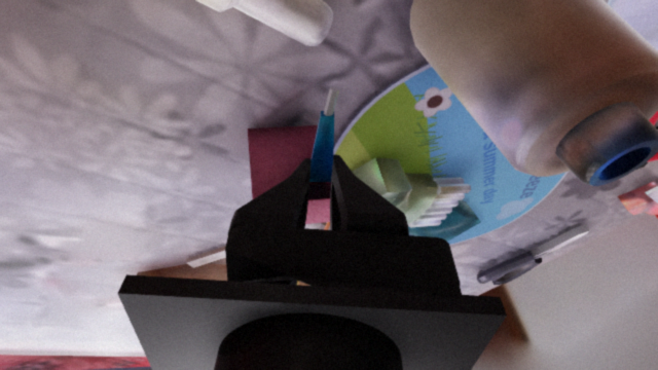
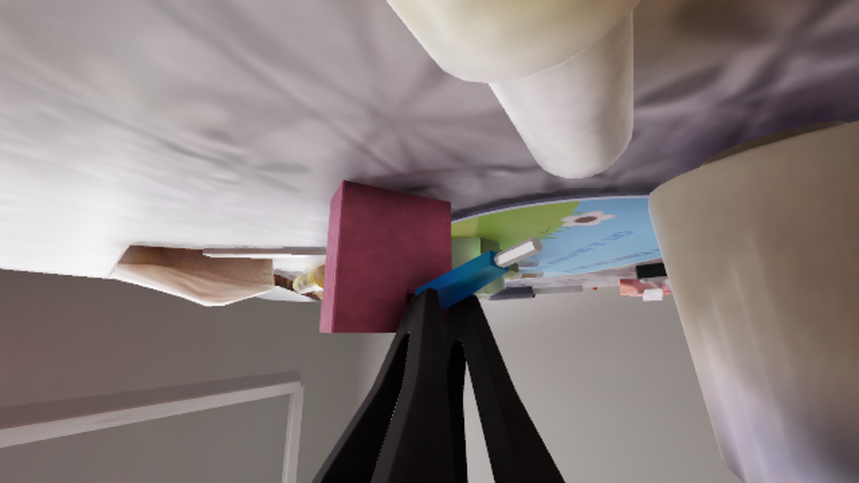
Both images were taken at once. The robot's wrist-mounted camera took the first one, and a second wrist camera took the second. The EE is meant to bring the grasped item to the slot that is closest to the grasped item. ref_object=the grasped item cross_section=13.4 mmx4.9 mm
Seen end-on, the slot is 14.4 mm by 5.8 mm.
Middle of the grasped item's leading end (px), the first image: (319,180)
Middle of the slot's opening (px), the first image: (314,180)
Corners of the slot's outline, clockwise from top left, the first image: (300,176), (327,174), (328,183), (301,185)
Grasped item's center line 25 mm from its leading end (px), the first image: (325,140)
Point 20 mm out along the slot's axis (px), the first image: (317,154)
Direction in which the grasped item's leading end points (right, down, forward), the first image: [-0.12, 0.77, 0.63]
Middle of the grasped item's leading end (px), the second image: (430,300)
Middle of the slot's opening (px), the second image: (423,297)
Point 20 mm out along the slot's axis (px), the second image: (451,293)
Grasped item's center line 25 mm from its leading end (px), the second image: (469,278)
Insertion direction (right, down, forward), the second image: [-0.47, 0.22, 0.86]
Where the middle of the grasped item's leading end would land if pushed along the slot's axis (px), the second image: (429,300)
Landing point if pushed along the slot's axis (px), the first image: (319,181)
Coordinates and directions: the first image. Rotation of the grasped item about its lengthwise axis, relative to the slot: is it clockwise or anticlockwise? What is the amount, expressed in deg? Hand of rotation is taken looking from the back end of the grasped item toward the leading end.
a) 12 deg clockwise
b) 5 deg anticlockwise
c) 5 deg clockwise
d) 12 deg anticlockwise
a
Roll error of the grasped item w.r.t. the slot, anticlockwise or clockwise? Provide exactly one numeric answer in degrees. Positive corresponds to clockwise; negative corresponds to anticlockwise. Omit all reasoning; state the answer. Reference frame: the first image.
12
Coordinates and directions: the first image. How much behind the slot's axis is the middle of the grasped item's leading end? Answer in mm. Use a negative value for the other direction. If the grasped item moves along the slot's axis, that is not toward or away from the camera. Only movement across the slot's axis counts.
-0.2
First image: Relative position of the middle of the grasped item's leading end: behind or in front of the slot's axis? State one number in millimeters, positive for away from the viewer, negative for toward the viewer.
-0.2
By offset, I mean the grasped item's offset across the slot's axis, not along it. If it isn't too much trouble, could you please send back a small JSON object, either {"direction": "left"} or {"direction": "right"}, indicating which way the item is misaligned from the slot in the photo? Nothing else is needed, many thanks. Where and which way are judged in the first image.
{"direction": "right"}
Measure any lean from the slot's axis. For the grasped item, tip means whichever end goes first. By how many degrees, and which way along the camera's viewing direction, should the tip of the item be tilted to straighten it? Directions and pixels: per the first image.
13° away from the camera
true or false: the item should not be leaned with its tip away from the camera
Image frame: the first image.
false
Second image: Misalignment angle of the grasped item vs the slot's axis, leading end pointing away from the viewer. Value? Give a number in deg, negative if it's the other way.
-5
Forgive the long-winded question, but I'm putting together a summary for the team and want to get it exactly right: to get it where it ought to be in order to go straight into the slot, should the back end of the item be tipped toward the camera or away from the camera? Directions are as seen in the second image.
Toward
